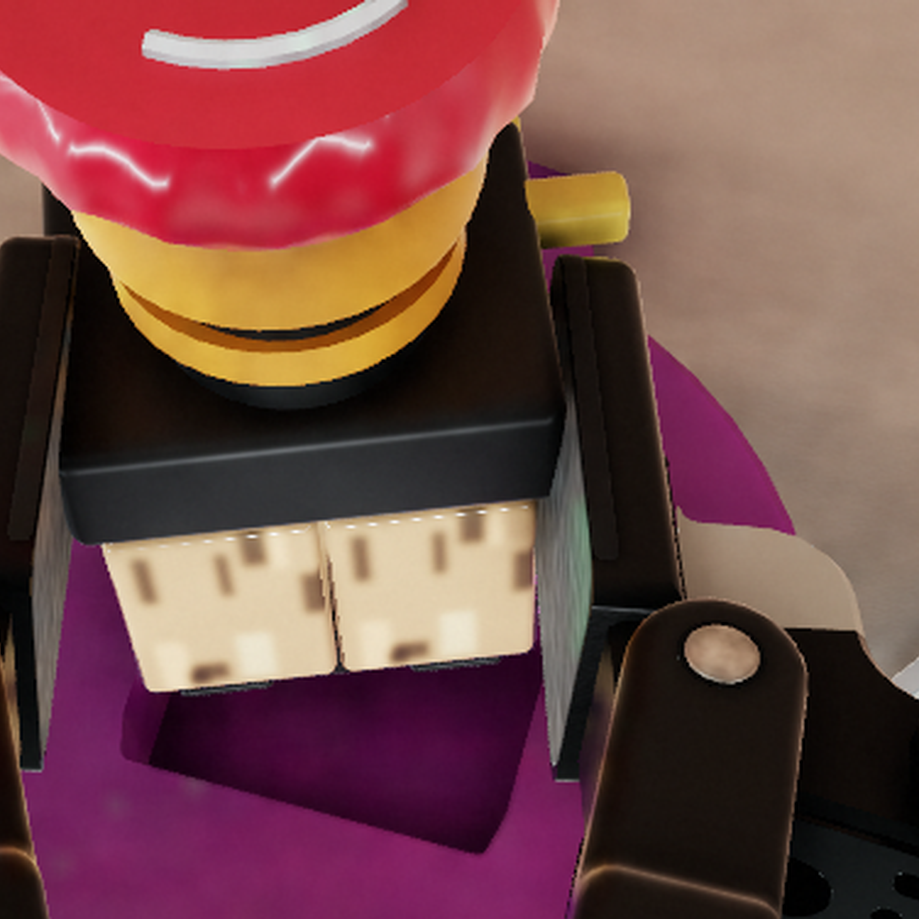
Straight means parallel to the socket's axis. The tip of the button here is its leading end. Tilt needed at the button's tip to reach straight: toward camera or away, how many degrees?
Away, 10°
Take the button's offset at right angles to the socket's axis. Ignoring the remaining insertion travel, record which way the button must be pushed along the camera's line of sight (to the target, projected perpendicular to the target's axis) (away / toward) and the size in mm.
Toward, 6.9 mm
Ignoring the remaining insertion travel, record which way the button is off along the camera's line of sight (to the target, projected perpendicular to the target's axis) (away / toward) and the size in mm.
Away, 6.9 mm
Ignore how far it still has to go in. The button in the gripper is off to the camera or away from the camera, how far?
Away from the camera, 6.9 mm.
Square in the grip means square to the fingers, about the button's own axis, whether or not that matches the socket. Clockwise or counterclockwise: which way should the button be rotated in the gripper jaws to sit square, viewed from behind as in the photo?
Clockwise
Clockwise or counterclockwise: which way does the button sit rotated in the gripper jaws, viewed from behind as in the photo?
Counterclockwise
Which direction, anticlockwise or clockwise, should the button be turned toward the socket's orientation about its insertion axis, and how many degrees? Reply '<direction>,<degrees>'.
clockwise,22
